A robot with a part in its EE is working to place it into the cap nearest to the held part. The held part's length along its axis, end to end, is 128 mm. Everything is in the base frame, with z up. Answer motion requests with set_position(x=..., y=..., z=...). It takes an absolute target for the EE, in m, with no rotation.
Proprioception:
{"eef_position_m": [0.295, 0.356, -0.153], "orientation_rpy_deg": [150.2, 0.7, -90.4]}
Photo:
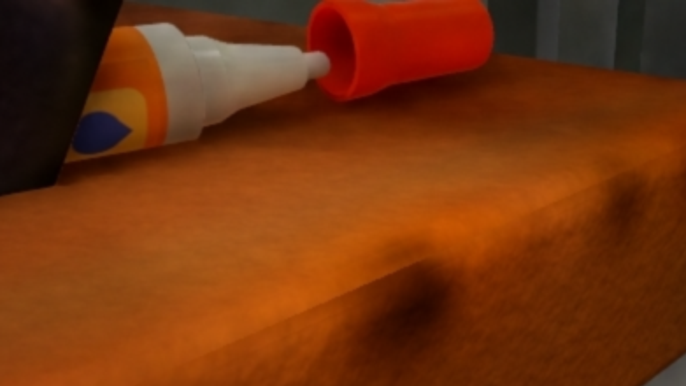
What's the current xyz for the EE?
[0.295, 0.356, -0.153]
